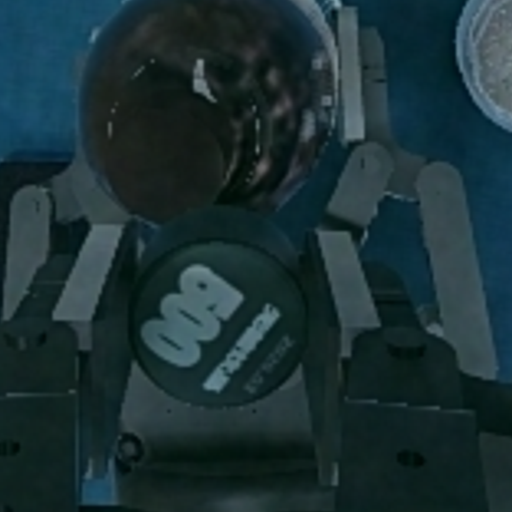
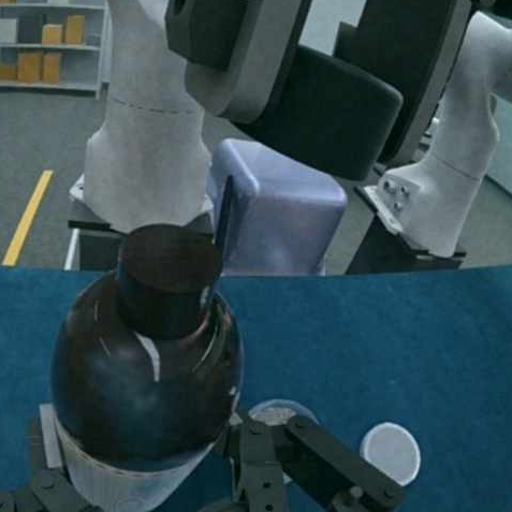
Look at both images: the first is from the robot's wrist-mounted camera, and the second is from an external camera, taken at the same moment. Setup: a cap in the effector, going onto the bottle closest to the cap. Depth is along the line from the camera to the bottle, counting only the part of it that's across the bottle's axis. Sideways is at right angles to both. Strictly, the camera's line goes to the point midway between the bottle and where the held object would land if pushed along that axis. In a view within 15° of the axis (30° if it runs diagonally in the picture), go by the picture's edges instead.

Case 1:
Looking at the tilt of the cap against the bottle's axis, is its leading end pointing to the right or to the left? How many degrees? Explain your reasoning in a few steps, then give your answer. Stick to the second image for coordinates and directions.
Leading end at (298, 141)
10 mm back along its center line: (319, 90)
If it were straight, that would be at (313, 88)
The difference has a component of 6.0 px to the right
At about 5.71 px/mm, that's 6.0 / 5.71 = 1.1 mm
Its back end leans asin(1.1 / 10) = 6° that way, so its leading end points to the left
Answer: left, 6 deg
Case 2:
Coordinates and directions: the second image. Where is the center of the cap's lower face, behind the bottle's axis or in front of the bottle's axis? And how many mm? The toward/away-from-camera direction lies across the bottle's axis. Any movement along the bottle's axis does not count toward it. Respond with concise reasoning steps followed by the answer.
The second image: leading end at (298, 141), bottle at (172, 253)
The first image: leading end at (219, 285), bottle at (164, 167)
Let g be the gap along the axis, d the offset away from the second image's camera, and s the offset to the right in the second image
s ≈ 18.4 mm
In the second image it looks 23.6 mm out along the axis: 0.78 g + 0.61 d - 0.09 s = 23.6
In the first image it looks 11.2 mm out along the axis: 0.35 g - 0.94 d - 0.04 s = 11.2
Solving: g = 32.8 mm, d = -0.5 mm
Answer: in front, 0.5 mm
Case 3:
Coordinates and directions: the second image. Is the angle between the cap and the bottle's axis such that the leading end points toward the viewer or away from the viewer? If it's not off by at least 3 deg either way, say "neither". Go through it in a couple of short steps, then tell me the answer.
If it were straight, the cap would be seen about 75° from end-on
It's seen about 79° from end-on
Its back end leans 79 - 75 = 4° away from the viewer, so its leading end points toward the viewer
Answer: toward
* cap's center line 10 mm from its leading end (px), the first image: (218, 312)
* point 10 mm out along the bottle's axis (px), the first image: (154, 182)
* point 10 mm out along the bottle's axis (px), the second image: (179, 217)
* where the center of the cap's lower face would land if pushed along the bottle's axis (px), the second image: (249, 278)
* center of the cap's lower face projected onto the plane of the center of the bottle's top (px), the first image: (242, 217)
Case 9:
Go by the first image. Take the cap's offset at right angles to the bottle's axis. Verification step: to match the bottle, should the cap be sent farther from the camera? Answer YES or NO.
NO
